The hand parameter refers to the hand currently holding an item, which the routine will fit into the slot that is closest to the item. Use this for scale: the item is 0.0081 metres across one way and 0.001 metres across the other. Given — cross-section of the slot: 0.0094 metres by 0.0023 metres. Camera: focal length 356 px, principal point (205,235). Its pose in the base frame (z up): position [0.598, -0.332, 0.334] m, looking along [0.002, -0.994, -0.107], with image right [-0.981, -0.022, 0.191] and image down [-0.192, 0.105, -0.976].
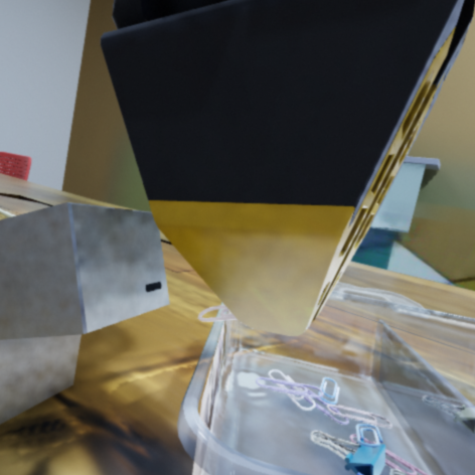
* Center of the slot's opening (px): (153,286)
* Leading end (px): (199,314)
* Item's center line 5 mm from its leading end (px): (215,313)
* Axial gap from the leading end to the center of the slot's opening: 17.0 mm
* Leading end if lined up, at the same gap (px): (203,280)
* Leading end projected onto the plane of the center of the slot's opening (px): (147,319)

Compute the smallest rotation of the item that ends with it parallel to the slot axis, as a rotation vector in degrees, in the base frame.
[1, -2, 4]

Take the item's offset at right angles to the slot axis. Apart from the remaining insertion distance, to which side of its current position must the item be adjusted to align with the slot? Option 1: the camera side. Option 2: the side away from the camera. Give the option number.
2

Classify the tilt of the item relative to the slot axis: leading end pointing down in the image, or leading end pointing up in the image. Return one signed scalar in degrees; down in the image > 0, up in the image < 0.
1.1

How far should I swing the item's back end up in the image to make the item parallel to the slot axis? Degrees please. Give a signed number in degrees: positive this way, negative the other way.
-1.1

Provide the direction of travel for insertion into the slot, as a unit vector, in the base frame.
[0.86, -0.36, -0.37]

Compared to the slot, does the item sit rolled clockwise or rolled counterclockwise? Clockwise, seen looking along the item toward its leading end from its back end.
Counterclockwise

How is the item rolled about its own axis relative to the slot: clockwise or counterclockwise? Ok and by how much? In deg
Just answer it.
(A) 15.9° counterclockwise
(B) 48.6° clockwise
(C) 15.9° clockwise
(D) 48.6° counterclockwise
A

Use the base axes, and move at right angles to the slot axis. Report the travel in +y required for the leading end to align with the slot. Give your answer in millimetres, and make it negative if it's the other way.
-6.9

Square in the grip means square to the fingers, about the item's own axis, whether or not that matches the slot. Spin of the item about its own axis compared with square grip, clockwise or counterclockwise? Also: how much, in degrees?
14.2° counterclockwise
